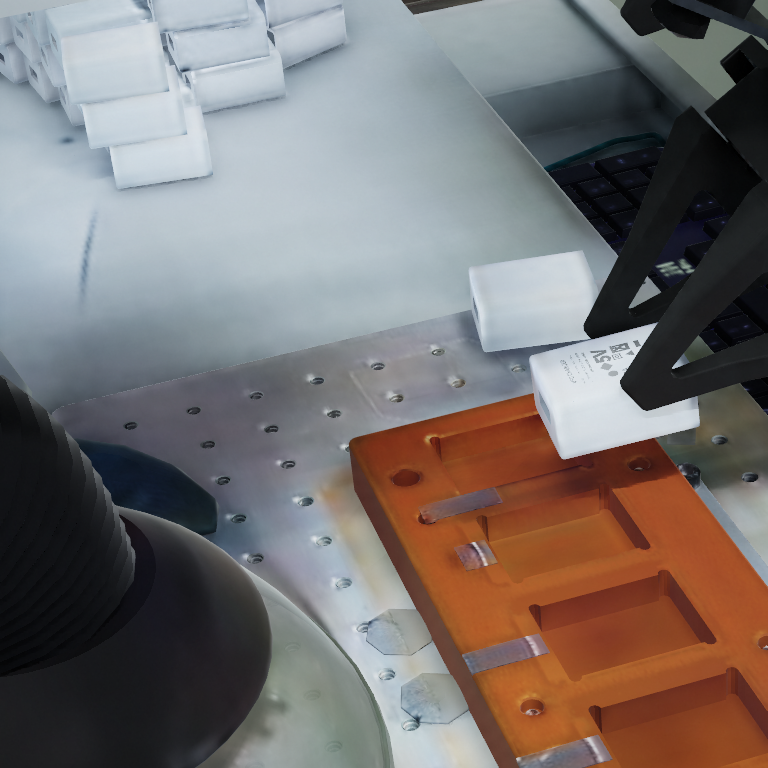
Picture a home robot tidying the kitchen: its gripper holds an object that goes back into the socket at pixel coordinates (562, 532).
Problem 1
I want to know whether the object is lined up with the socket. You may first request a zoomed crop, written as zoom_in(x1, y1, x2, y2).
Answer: zoom_in(298, 260, 768, 730)
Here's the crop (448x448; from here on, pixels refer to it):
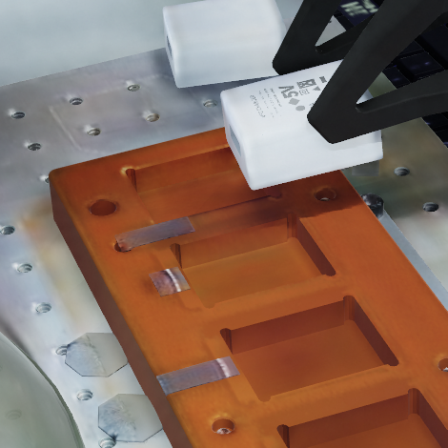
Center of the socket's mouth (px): (251, 259)
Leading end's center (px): (303, 151)
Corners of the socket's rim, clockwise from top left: (167, 245), (295, 212), (338, 274), (205, 309)
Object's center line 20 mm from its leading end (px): (298, 103)
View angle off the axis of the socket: 53°
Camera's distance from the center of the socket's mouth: 66.9 cm
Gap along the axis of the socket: 27.2 mm
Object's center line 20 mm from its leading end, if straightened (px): (301, 102)
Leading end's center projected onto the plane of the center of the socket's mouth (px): (305, 215)
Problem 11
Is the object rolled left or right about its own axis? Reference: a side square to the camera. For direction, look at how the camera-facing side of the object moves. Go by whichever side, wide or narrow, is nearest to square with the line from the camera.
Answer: Right
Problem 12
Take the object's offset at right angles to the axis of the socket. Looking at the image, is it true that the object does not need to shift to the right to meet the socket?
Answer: Yes
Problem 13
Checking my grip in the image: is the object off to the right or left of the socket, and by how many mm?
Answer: Right, 19.2 mm
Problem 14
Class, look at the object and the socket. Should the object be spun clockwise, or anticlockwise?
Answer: anticlockwise
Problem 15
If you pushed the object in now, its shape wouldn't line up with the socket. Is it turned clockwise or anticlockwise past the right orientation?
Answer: It's turned clockwise past it.
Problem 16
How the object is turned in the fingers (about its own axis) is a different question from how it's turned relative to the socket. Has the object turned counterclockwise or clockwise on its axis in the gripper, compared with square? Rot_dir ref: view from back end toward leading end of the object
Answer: Clockwise
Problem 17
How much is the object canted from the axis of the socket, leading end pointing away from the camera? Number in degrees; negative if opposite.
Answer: +2
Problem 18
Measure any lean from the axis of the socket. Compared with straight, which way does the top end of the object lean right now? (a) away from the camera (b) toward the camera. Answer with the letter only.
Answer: b
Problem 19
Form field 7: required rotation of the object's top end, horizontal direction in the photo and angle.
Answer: Right, 3°
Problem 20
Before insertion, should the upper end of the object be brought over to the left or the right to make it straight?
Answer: right
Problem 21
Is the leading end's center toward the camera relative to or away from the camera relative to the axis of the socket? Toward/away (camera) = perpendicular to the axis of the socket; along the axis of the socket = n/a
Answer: Away
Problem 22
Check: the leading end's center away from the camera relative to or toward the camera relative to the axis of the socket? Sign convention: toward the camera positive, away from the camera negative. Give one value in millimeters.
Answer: -24.0
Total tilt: 3°
